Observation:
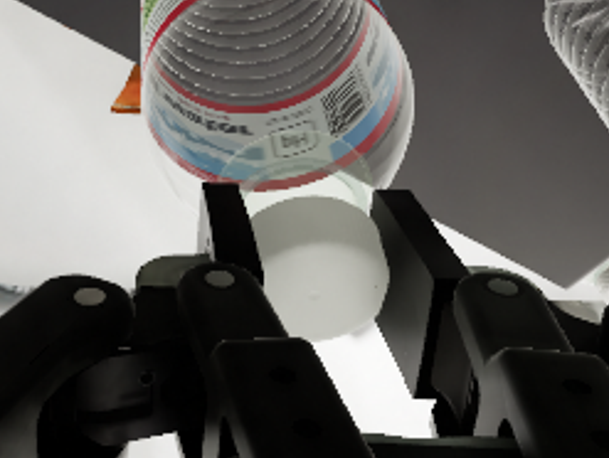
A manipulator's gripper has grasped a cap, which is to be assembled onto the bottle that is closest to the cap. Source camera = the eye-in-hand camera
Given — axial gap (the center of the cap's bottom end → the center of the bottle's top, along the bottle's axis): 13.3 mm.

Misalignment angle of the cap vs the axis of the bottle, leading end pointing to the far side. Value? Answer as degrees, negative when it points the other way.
0
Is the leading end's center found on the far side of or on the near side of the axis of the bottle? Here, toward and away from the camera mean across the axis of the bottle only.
near side
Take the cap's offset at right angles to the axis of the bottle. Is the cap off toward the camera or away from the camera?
toward the camera
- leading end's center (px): (305, 251)
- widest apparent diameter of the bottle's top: 144 px
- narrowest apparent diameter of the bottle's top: 103 px
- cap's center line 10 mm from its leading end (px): (313, 290)
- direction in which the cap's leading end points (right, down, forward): [0.01, -0.61, 0.79]
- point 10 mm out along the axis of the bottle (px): (304, 252)
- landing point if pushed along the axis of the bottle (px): (295, 204)
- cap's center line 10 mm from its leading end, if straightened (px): (313, 291)
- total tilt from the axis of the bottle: 0°
